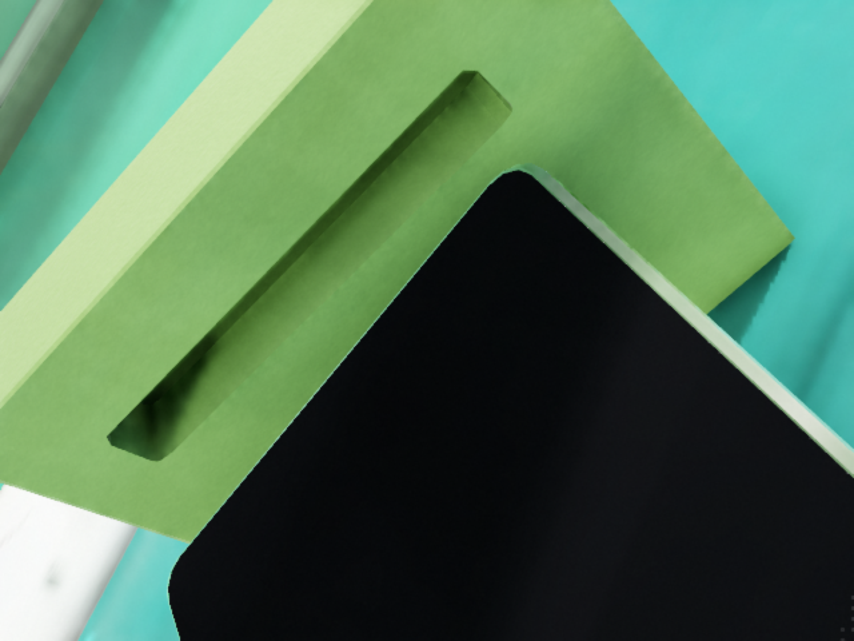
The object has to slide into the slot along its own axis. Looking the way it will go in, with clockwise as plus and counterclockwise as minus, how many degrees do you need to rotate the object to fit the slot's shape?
+4°

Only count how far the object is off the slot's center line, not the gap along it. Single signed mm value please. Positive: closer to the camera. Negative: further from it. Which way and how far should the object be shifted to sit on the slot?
1

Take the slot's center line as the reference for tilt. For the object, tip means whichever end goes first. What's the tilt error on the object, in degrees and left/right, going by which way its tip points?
7° left

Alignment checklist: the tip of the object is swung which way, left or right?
left

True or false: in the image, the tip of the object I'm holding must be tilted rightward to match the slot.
True
